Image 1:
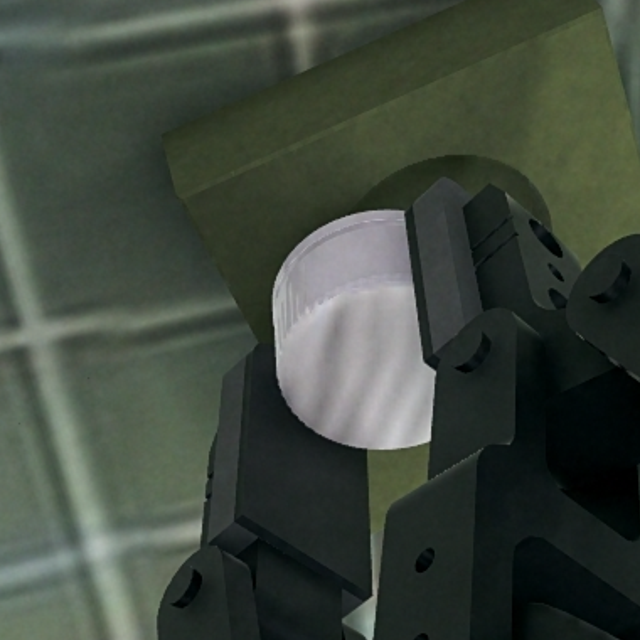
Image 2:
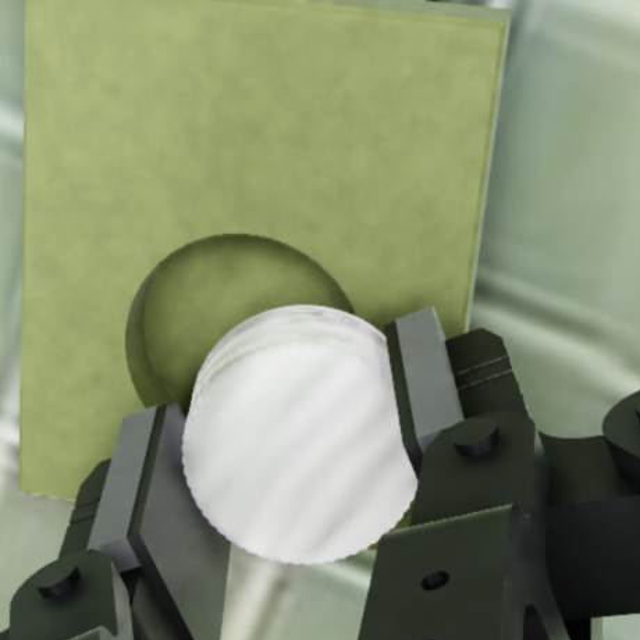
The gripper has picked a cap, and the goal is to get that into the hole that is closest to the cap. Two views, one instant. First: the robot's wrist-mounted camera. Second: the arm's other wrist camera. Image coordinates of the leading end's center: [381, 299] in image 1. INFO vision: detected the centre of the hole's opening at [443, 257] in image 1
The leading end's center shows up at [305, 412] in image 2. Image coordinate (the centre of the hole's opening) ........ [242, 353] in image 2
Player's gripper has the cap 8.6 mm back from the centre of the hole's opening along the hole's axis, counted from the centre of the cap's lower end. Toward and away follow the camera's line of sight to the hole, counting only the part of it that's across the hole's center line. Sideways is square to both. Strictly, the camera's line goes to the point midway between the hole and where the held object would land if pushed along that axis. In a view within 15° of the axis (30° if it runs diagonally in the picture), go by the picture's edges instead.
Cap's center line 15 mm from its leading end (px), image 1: [391, 366]
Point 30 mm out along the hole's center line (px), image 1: [504, 377]
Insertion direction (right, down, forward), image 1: [-0.29, -0.58, 0.76]
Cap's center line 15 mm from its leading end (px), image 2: [302, 457]
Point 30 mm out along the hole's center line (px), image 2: [190, 429]
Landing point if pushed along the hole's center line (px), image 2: [315, 391]
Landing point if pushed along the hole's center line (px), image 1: [367, 267]
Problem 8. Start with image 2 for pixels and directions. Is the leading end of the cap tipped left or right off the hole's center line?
Left
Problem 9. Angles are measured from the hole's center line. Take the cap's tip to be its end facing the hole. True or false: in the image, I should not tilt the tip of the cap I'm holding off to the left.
True
